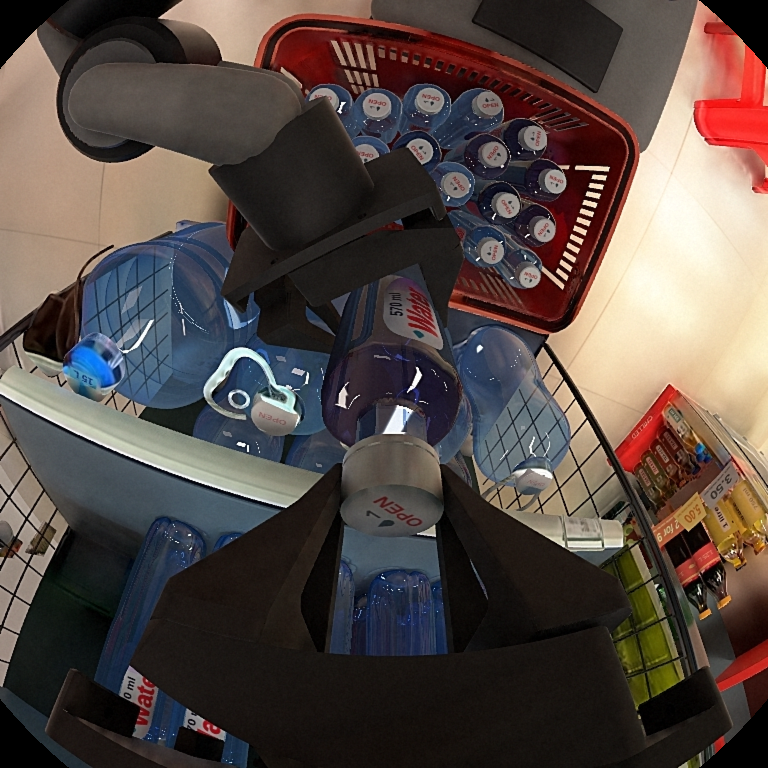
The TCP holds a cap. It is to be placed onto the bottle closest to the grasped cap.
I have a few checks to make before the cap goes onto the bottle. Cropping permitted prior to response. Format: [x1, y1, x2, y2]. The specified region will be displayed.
[300, 400, 440, 540]
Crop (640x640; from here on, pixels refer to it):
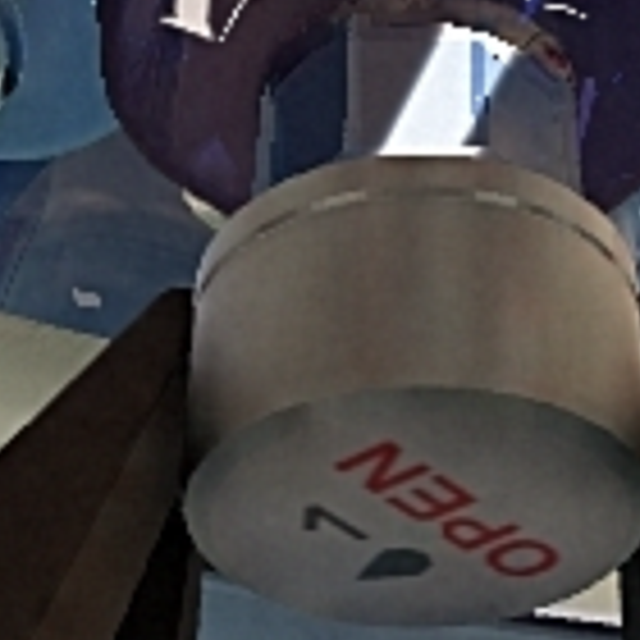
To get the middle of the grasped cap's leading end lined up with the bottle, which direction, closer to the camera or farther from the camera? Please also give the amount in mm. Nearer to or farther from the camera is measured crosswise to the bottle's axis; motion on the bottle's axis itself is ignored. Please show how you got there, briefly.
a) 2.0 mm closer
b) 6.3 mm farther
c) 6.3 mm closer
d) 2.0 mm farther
Leading end at (416, 302), bottle at (418, 266)
Gap along the axis ≈ 5.4 mm
Pushed straight on, it lands at (416, 248)
Its miss has a component of 18.0 px closer to the camera
Scale that way ≈ 8.89 px/mm
Offset = 18.0 / 8.89 = 2.0 mm
So: d
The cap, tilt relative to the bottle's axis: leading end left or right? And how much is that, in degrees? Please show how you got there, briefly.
Leading end at (416, 302)
10 mm back along its center line: (418, 413)
If it were straight, that would be at (417, 411)
The difference has a component of 0.8 px right
At about 14.6 px/mm, that's 0.8 / 14.6 = 0.1 mm
Its tail end leans asin(0.1 / 10) = 1° that way, so its leading end points left
So: Left, 1°
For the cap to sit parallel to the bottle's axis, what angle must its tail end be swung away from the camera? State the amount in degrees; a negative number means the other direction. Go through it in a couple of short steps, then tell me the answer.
Leading end at (416, 302)
10 mm back along its center line: (418, 413)
If it were straight, that would be at (417, 411)
The difference has a component of 2.4 px farther from the camera
At about 8.66 px/mm, that's 2.4 / 8.66 = 0.3 mm
Its tail end leans asin(0.3 / 10) = 2° that way, so its leading end points closer to the camera
So: -2
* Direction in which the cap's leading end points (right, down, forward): [0.00, -0.60, 0.80]
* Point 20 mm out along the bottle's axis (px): (420, 481)
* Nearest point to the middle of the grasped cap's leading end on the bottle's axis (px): (419, 320)
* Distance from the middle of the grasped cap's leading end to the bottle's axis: 2.0 mm
